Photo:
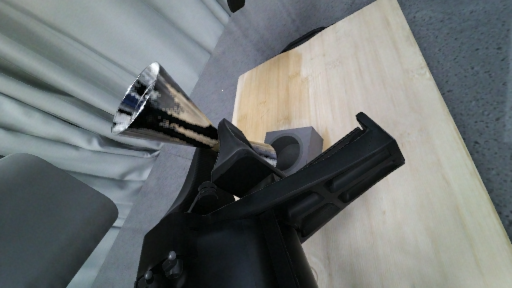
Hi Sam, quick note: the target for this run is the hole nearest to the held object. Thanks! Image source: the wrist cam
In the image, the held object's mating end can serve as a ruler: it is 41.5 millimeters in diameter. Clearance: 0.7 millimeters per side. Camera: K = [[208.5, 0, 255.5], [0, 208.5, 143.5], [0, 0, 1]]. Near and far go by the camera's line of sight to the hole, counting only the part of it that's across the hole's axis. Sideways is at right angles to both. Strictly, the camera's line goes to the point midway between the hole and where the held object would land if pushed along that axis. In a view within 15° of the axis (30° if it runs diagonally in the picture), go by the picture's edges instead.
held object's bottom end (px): (257, 164)
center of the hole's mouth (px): (282, 152)
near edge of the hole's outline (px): (296, 161)
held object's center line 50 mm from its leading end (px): (218, 142)
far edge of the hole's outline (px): (270, 145)
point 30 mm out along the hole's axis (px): (267, 141)
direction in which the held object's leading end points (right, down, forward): [0.61, 0.39, 0.69]
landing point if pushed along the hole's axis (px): (280, 177)

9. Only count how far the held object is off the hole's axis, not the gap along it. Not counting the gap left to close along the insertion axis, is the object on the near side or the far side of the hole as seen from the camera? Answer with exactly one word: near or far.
near

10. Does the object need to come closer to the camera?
No.

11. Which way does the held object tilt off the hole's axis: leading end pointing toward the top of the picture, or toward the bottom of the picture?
up
